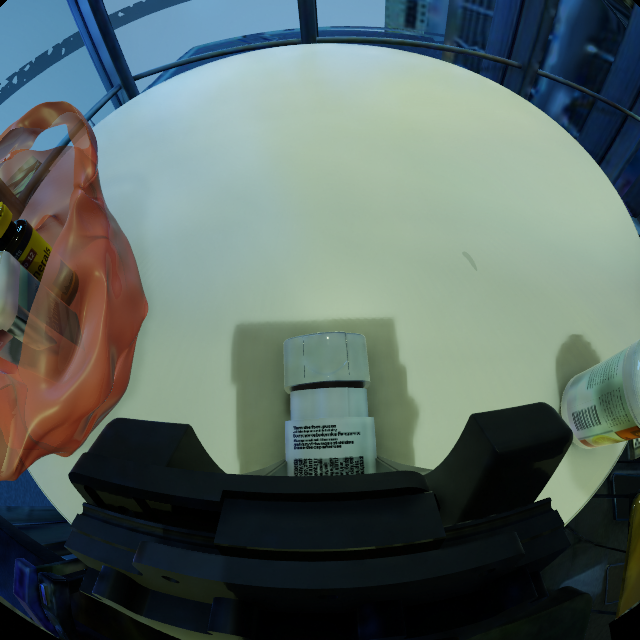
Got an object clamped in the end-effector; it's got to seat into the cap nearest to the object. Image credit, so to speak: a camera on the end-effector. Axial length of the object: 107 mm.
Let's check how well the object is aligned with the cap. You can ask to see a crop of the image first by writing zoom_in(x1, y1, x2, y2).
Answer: zoom_in(260, 350, 410, 500)
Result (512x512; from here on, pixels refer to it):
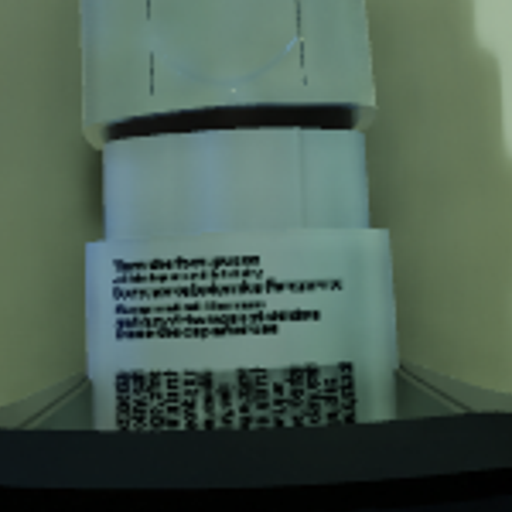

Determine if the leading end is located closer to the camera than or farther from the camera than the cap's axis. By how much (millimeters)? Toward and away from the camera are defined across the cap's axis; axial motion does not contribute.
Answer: Hard to tell from this view: probably between 3 mm closer and 7 mm farther. A closer look or another angle would help.

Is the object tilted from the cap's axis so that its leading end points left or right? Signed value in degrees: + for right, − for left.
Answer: 2

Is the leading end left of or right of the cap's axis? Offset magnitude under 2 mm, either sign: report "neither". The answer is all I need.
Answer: neither

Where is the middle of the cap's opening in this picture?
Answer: (231, 129)

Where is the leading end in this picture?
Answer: (234, 147)

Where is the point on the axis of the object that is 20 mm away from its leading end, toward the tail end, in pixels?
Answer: (239, 275)

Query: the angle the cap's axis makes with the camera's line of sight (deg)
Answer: 76

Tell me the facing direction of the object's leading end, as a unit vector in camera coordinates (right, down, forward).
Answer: [-0.03, -0.90, 0.43]

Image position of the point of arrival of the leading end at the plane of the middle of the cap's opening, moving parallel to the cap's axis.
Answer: (232, 129)

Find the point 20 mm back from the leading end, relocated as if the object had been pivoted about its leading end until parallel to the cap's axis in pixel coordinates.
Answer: (243, 274)
